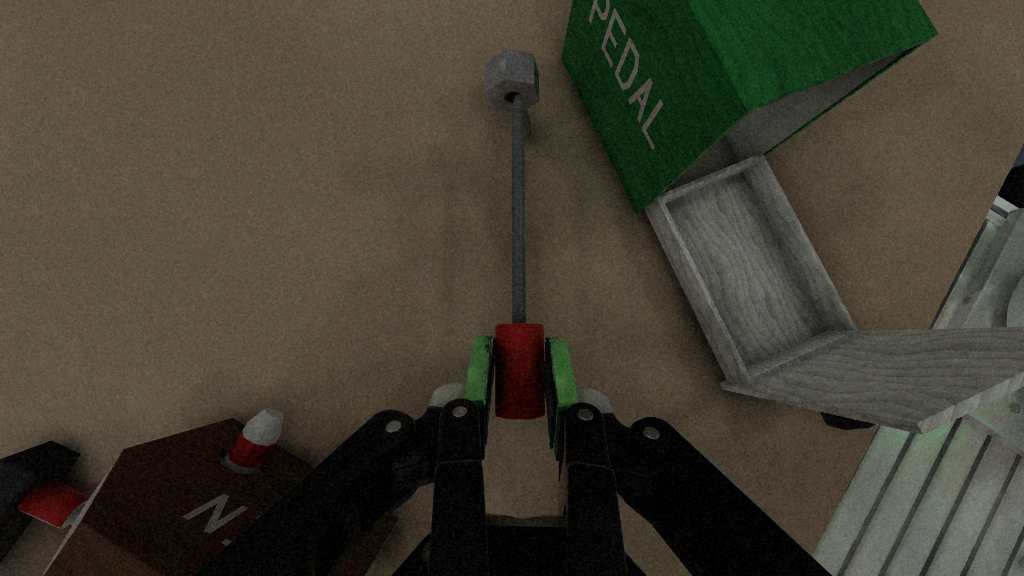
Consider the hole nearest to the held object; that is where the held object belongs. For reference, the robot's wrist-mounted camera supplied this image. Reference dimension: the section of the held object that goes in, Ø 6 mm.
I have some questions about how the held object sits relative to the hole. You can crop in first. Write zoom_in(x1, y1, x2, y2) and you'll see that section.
zoom_in(450, 40, 570, 160)
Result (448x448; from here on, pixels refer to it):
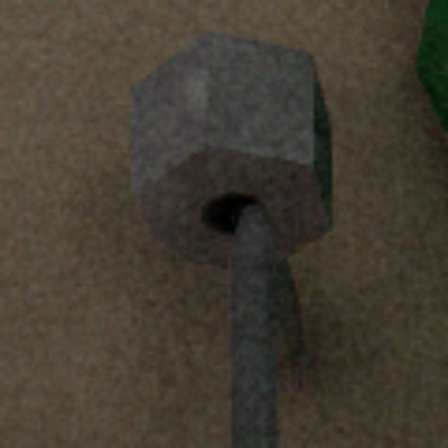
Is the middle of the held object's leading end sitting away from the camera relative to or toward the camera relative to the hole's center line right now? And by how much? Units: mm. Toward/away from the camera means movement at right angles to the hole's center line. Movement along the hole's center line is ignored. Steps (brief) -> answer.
Leading end at (252, 208), hole at (234, 214)
Gap along the axis ≈ 3.0 mm
Pushed straight in, it lands at (252, 186)
Its miss has a component of 26.9 px toward the camera
Scale that way ≈ 5.11 px/mm
Offset = 26.9 / 5.11 = 5.3 mm
Final answer: Toward, 5.3 mm
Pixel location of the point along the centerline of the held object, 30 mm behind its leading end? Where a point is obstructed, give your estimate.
(254, 433)
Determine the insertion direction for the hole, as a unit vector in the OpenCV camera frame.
[-0.01, -0.99, 0.14]
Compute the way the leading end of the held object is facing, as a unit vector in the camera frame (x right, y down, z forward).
[0.00, -0.99, 0.15]
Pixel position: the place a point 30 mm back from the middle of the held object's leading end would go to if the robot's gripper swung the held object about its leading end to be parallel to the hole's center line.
(255, 434)
